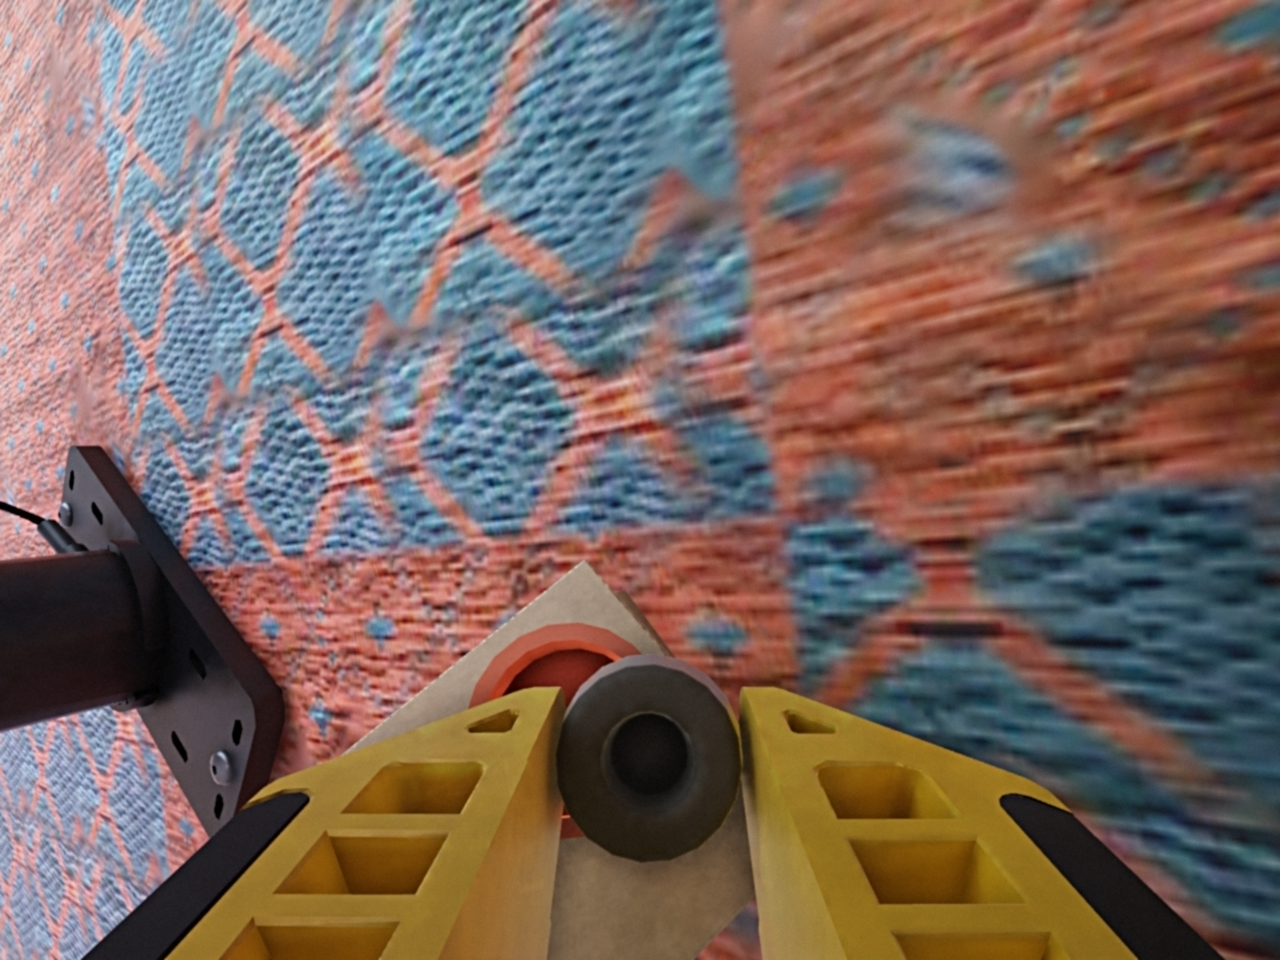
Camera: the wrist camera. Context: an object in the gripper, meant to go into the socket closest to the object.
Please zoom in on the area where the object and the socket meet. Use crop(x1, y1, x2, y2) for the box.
crop(380, 310, 1030, 960)
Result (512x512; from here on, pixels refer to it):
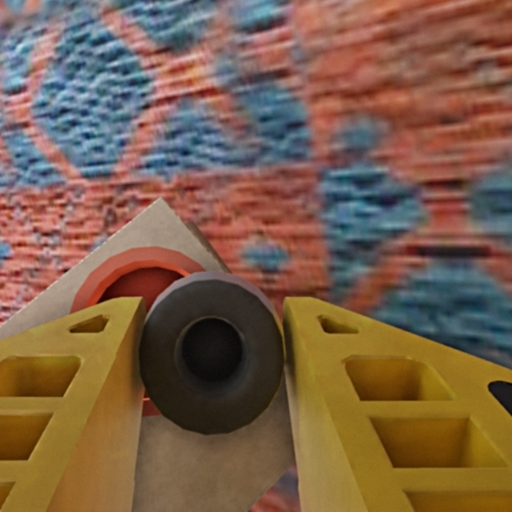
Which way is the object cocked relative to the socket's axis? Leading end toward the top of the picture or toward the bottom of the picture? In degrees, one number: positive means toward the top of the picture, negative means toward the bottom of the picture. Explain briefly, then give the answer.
Leading end at (212, 343)
10 mm back along its center line: (211, 352)
If it were straight, that would be at (213, 340)
The difference has a component of 11.5 px toward the bottom of the picture
At about 6.57 px/mm, that's 11.5 / 6.57 = 1.8 mm
Its rear end leans asin(1.8 / 10) = 10° that way, so its leading end points toward the top of the picture
Final answer: 10
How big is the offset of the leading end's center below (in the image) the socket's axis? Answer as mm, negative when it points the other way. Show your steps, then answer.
Leading end at (212, 343), socket at (147, 326)
Gap along the axis ≈ 12.3 mm
Pushed straight in, it lands at (212, 347)
Its miss has a component of 20.3 px toward the bottom of the picture
Scale that way ≈ 5.29 px/mm
Offset = 20.3 / 5.29 = 3.8 mm
Final answer: 3.8
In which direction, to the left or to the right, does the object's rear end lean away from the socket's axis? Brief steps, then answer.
Leading end at (212, 343)
10 mm back along its center line: (211, 352)
If it were straight, that would be at (213, 340)
The difference has a component of 1.6 px to the left
At about 6.16 px/mm, that's 1.6 / 6.16 = 0.3 mm
Its rear end leans asin(0.3 / 10) = 2° that way, so its leading end points to the right
Final answer: left
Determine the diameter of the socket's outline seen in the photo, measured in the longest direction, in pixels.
141 px
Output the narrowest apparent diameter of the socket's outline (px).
131 px
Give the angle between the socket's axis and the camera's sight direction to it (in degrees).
7°
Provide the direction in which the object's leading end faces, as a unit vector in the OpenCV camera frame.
[0.03, 0.22, 0.97]
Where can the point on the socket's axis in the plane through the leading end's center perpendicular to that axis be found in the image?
(140, 321)
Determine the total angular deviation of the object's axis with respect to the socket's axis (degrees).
10°
